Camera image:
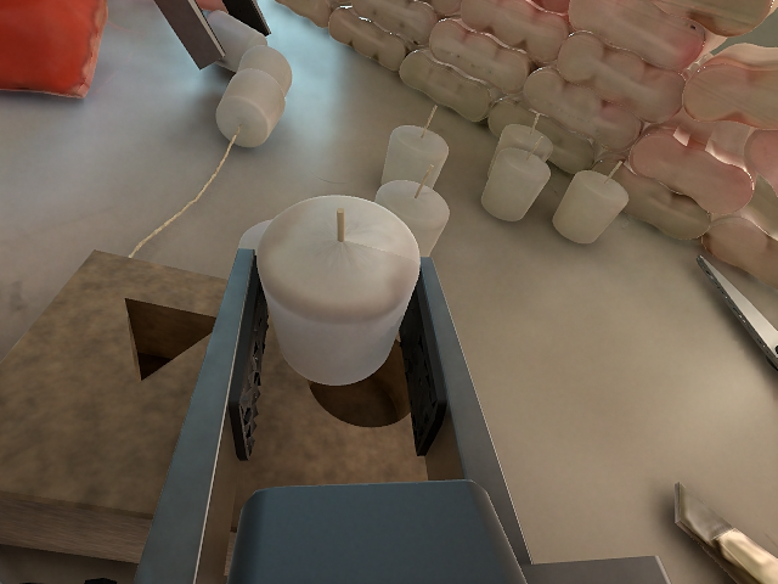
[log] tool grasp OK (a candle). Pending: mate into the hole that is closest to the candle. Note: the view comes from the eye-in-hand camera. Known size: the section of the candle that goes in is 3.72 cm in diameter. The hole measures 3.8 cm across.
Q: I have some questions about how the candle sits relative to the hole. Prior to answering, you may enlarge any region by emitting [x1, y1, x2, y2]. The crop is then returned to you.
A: [150, 140, 540, 530]
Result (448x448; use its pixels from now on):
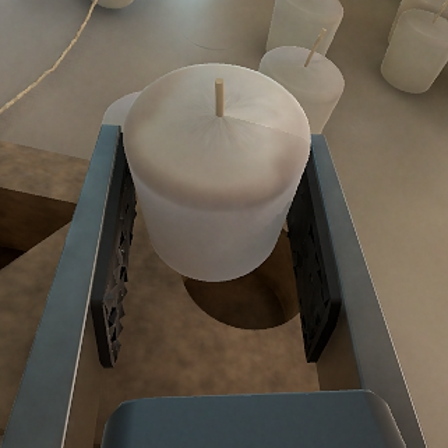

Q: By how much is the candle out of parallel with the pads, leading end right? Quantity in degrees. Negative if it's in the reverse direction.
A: 2

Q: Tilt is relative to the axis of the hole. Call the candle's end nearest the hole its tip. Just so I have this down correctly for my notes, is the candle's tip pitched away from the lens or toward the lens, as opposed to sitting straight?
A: Away
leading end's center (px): [214, 224]
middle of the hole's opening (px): [248, 267]
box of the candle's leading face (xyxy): [149, 174, 278, 283]
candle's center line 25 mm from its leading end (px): [217, 166]
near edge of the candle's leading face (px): [195, 281]
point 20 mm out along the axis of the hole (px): [264, 224]
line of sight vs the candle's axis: 31°
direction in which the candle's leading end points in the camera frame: [-0.12, 0.60, 0.79]
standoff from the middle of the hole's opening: 14.8 mm
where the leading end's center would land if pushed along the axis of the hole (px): [205, 257]
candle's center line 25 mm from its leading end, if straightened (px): [233, 157]
